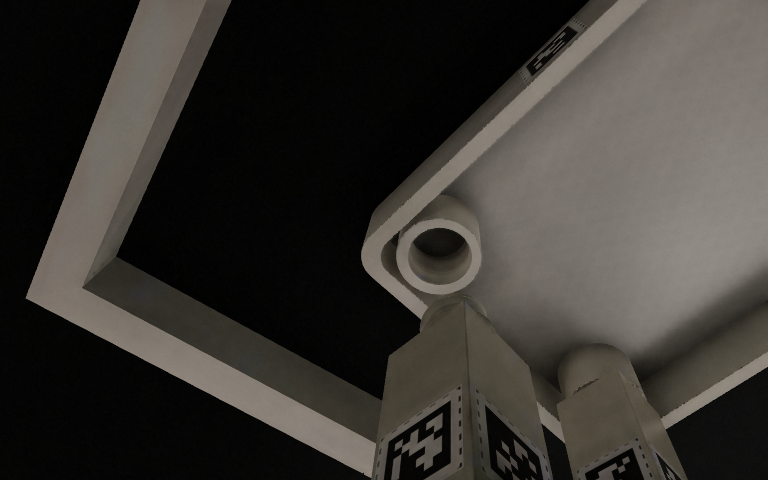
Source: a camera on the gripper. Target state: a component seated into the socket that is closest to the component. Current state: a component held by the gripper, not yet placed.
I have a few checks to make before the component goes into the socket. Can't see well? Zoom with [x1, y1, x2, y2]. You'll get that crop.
[300, 100, 680, 480]
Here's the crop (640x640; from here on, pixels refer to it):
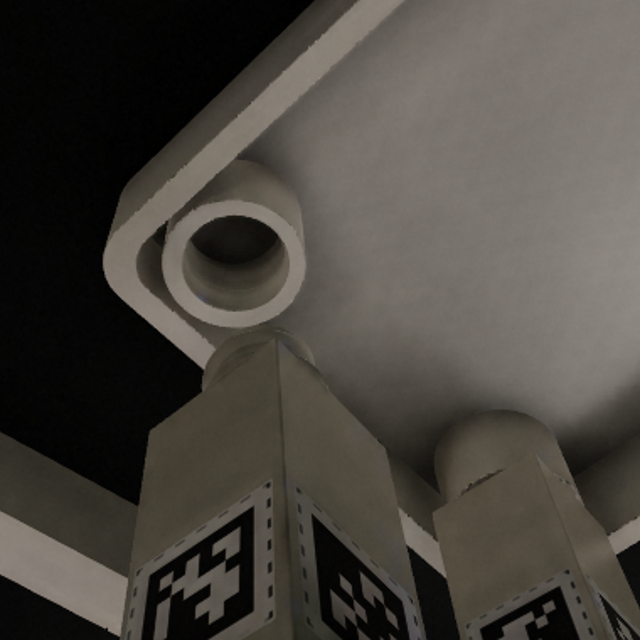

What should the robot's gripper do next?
Move the component 6.3 mm to the left and 6.3 mm toward the viewer. Then push it straight in.

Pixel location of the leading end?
(263, 366)

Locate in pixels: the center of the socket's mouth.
(235, 264)

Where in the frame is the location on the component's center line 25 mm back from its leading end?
(266, 437)

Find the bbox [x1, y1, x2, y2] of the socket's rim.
[182, 216, 288, 310]

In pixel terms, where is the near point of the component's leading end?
(264, 321)

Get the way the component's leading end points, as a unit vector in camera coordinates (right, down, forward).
[0.09, -0.40, 0.91]

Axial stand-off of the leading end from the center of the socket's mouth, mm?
32.7 mm

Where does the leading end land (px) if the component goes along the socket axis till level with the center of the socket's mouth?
(262, 289)
